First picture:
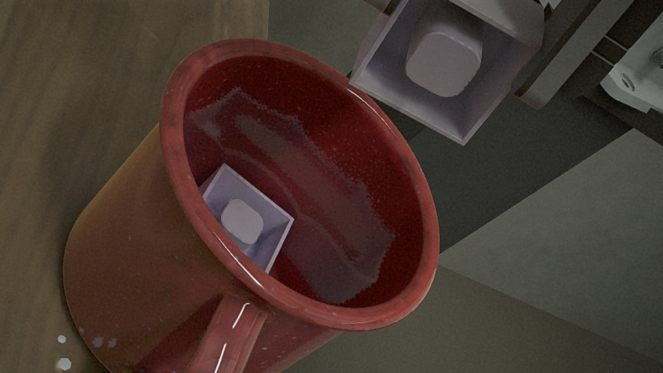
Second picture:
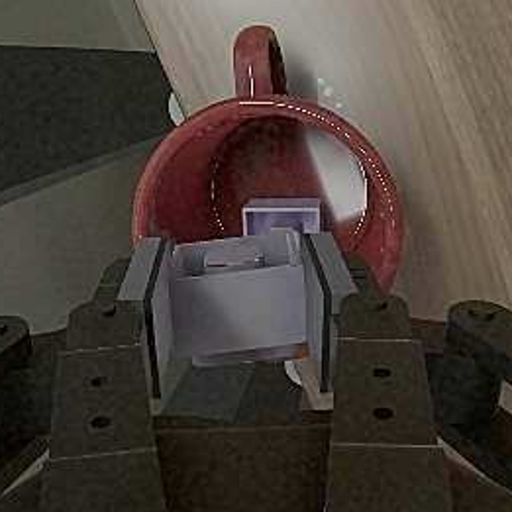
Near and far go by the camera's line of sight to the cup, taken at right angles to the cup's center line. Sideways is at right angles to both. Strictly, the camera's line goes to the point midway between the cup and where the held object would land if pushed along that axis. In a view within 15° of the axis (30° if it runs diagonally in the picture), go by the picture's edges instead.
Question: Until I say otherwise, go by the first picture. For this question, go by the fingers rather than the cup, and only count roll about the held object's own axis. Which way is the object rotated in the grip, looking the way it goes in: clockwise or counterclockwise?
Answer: counterclockwise

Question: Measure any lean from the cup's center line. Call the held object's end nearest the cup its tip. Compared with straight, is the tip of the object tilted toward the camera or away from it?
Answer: The tip is tilted 3° away from the camera.

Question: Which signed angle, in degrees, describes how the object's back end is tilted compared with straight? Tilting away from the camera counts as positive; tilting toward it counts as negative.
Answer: -3°

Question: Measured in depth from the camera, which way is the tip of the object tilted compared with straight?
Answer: Away from the camera

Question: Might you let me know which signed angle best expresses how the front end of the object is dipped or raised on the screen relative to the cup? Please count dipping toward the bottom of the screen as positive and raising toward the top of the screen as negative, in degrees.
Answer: +12°

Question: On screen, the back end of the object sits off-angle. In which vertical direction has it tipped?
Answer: Up

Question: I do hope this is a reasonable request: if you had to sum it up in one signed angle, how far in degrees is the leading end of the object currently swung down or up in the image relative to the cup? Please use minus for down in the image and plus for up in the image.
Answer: -12°

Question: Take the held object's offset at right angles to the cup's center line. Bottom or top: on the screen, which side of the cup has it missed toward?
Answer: bottom
